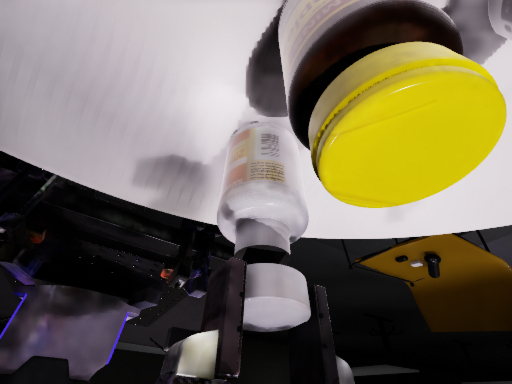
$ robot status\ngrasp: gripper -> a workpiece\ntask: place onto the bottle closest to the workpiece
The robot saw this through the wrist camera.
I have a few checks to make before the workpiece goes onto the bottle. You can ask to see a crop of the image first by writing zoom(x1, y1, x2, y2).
zoom(180, 210, 320, 350)
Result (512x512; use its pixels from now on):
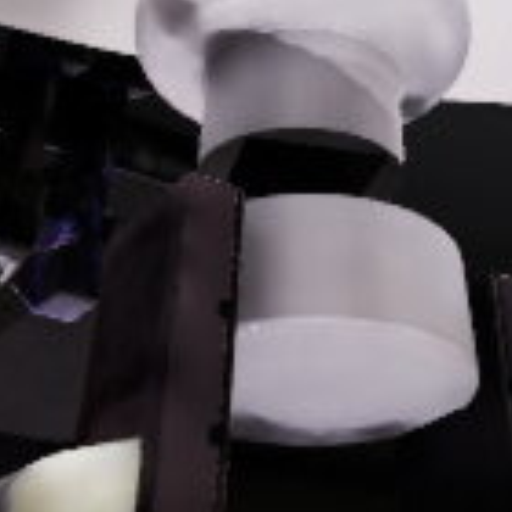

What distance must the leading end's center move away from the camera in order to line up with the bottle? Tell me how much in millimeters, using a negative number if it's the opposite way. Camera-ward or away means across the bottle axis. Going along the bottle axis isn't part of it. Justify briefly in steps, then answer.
Leading end at (309, 273), bottle at (300, 178)
Gap along the axis ≈ 16.5 mm
Pushed straight on, it lands at (308, 156)
Its miss has a component of 22.2 px toward the camera
Scale that way ≈ 3.16 px/mm
Offset = 22.2 / 3.16 = 7.0 mm
So: 7.0

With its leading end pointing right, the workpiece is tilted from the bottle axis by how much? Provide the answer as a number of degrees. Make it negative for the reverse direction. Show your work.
Leading end at (309, 273)
10 mm back along its center line: (310, 353)
If it were straight, that would be at (309, 355)
The difference has a component of 1.4 px right
At about 8.21 px/mm, that's 1.4 / 8.21 = 0.2 mm
Its tail end leans asin(0.2 / 10) = 1° that way, so its leading end points left
So: -1

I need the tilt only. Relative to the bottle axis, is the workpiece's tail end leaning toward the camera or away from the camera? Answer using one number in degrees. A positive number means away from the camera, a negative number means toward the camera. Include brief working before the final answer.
If it were straight, the workpiece would be seen about 70° from end-on
It's seen about 64° from end-on
Its tail end leans 70 - 64 = 6° toward the camera, so its leading end points away from the camera
So: -6

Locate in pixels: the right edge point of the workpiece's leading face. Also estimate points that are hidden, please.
(460, 272)

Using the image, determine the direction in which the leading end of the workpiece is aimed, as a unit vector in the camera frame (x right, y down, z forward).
[0.01, -0.68, 0.73]

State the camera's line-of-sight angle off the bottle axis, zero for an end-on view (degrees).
64 degrees

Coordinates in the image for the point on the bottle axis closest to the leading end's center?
(300, 292)
